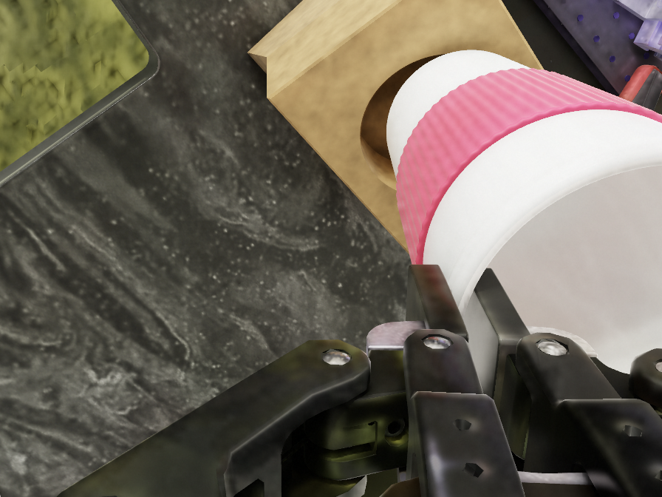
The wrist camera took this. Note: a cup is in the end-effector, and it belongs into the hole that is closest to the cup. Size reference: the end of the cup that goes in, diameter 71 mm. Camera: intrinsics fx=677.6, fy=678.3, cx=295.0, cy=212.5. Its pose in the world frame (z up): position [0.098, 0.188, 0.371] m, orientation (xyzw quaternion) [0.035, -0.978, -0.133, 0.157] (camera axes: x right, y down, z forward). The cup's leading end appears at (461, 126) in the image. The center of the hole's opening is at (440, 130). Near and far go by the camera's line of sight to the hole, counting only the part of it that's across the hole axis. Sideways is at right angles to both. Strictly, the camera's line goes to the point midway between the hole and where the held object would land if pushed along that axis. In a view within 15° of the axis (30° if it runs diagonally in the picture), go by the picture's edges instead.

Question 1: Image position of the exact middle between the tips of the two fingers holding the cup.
(448, 301)
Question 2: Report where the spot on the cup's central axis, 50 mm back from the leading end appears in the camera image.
(495, 165)
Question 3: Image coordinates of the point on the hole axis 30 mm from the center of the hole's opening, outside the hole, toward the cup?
(455, 165)
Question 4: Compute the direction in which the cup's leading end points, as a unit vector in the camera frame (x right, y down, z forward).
[-0.03, -0.41, 0.91]
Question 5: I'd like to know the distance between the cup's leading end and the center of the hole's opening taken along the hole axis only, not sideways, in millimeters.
7.3 mm
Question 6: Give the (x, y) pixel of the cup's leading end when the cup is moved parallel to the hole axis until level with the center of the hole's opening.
(458, 118)
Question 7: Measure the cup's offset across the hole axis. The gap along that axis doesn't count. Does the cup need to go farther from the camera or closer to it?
Farther from the camera, by 1.8 mm.
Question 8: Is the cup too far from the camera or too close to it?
Too close to the camera, by 1.8 mm.
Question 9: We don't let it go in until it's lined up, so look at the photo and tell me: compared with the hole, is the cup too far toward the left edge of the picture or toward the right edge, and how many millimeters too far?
Toward the right edge, 9.0 mm
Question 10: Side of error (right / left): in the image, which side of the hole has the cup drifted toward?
Right
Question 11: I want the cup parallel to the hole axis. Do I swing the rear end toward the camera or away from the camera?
Away
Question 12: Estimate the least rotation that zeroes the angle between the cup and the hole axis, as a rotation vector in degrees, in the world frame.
[-11, -2, 3]
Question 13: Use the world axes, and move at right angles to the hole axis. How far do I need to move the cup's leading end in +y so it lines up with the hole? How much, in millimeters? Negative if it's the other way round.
6.3
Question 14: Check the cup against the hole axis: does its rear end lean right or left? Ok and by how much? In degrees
Right, 5°
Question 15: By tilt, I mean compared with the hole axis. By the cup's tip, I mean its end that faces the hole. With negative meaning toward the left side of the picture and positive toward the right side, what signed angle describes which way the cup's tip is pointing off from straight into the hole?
-5°
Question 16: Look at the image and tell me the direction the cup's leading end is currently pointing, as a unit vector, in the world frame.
[-0.25, -0.17, -0.95]
